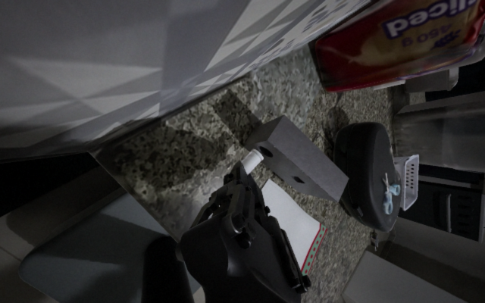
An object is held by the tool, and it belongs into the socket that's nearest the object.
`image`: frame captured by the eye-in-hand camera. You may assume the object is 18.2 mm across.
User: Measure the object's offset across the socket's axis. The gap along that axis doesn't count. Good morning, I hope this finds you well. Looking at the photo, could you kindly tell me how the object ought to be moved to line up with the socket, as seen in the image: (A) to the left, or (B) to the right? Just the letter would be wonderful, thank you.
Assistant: B
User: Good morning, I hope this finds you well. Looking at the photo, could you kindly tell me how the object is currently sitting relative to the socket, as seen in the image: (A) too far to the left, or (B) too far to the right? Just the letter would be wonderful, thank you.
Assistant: A
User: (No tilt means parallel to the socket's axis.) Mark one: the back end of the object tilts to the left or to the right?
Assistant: left
